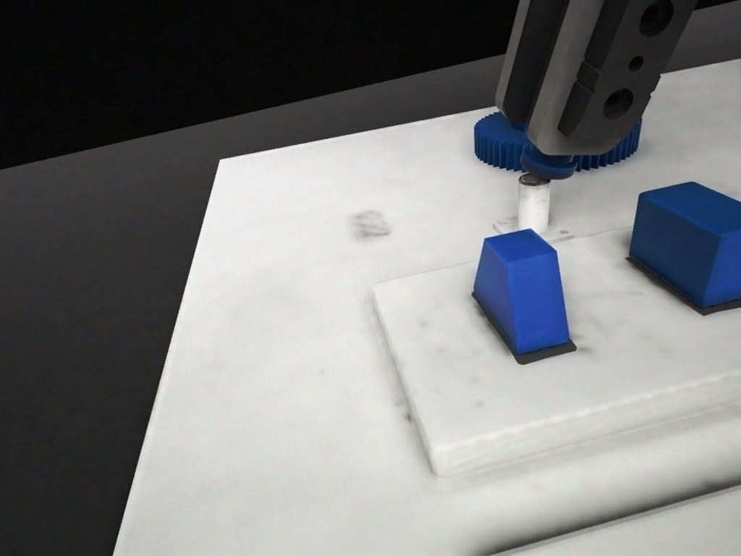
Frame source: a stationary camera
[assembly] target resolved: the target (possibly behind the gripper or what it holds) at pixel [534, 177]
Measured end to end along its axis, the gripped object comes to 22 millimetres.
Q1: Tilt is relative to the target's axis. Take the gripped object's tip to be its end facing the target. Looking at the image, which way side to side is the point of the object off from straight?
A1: Left
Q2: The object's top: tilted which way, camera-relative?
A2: Toward the camera.
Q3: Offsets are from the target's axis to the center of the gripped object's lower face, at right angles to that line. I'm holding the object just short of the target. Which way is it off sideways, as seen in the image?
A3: Right.
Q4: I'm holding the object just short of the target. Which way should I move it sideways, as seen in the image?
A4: Left.
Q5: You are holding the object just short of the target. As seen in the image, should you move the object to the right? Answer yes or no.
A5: No
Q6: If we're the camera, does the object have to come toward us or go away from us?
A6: toward us
